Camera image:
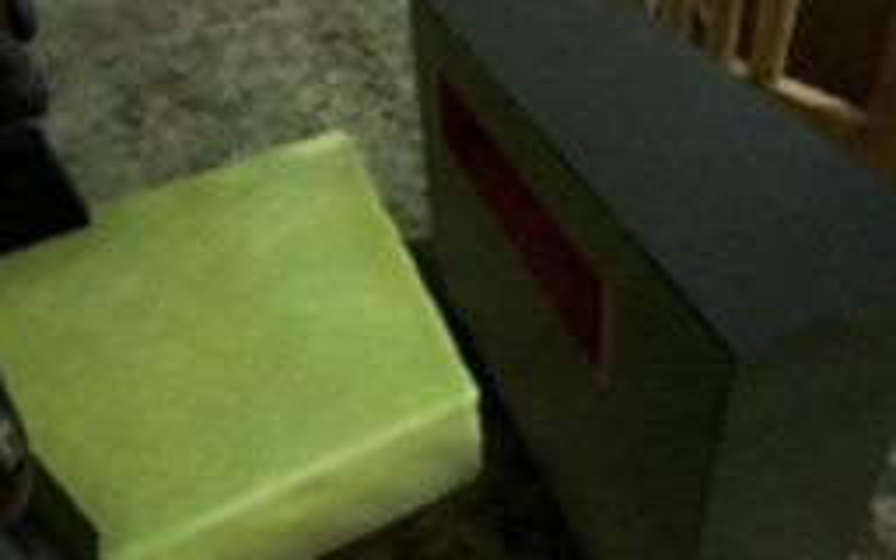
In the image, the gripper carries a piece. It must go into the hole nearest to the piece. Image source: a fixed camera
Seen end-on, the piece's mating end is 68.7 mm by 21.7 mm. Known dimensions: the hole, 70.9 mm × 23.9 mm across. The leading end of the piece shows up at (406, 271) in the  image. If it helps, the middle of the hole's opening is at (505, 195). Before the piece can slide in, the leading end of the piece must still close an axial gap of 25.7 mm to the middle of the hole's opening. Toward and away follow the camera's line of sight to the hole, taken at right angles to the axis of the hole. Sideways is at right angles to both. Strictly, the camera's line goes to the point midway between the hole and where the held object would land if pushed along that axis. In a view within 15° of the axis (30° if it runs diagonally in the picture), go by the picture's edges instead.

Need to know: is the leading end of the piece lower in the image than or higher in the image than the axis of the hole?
Lower
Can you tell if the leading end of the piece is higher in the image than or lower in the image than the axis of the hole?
Lower
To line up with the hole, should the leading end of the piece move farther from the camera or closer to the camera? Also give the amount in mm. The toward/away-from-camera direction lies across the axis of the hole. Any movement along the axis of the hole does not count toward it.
Can't tell exactly from this view: somewhere between 1.0 mm closer and 10.0 mm farther. A closer look or another angle would help.
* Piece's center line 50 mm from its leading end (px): (130, 378)
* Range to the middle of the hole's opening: 16.1 cm
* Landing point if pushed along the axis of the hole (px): (527, 226)
